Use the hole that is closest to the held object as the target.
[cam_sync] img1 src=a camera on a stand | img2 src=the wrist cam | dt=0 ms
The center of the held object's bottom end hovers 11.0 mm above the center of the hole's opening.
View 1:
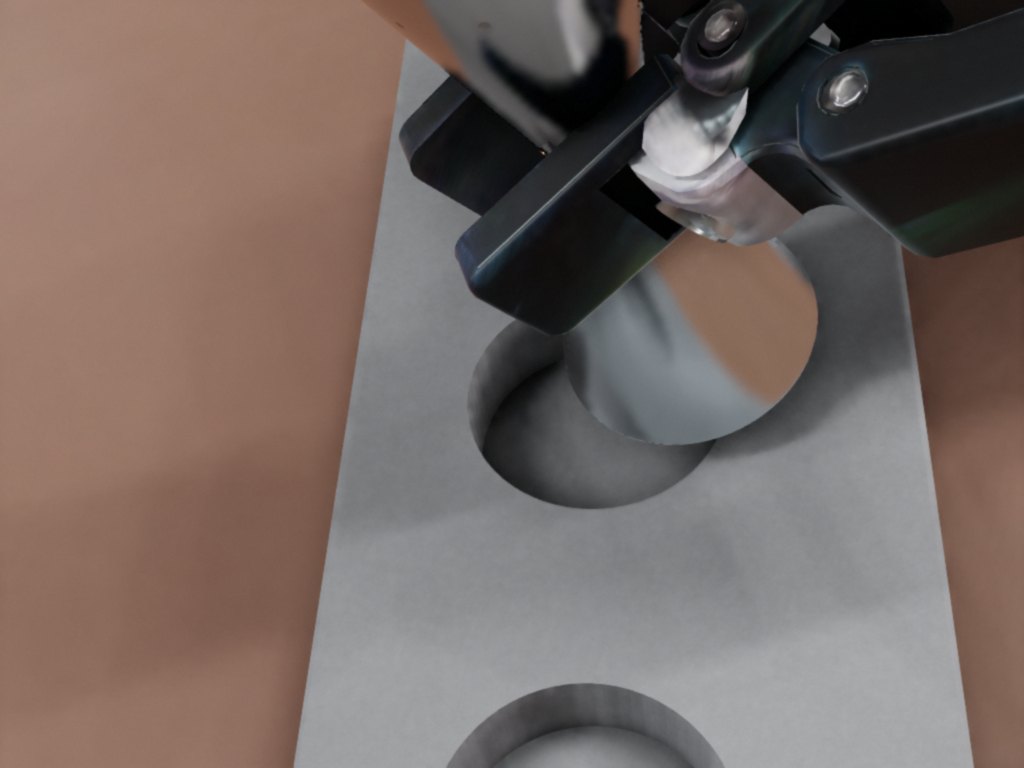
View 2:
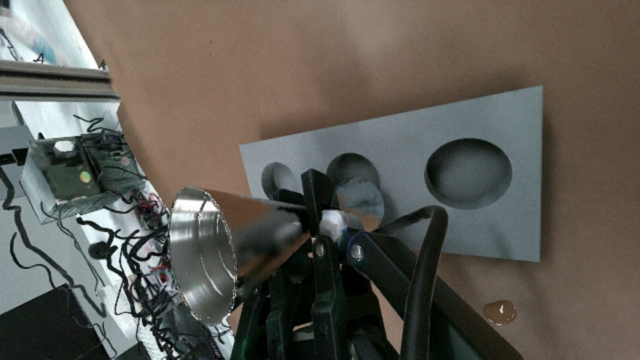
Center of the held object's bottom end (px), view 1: (687, 328)
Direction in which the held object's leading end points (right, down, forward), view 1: [0.34, 0.46, 0.82]
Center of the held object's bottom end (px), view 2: (356, 205)
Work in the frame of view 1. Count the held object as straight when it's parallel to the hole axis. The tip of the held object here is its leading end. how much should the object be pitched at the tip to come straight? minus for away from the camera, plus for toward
+5°
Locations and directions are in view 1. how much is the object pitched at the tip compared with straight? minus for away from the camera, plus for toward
-5°
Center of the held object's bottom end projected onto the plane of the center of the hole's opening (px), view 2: (361, 200)
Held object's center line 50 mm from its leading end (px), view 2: (315, 217)
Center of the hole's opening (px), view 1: (595, 394)
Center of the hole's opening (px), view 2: (351, 181)
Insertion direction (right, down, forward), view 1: [0.12, 0.56, 0.82]
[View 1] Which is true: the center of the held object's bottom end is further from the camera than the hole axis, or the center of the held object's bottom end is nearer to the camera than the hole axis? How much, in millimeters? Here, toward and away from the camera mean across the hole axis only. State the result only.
Further, 4.8 mm
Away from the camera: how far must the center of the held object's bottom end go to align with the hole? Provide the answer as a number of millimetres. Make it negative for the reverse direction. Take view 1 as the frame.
-4.8
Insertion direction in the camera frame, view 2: [0.49, -0.27, 0.83]
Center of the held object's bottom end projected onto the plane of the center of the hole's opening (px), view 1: (687, 365)
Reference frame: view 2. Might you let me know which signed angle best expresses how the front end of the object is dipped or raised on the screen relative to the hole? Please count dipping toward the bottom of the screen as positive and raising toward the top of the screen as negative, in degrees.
+11°
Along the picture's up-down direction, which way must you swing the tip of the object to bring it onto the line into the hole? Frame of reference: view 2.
Upward
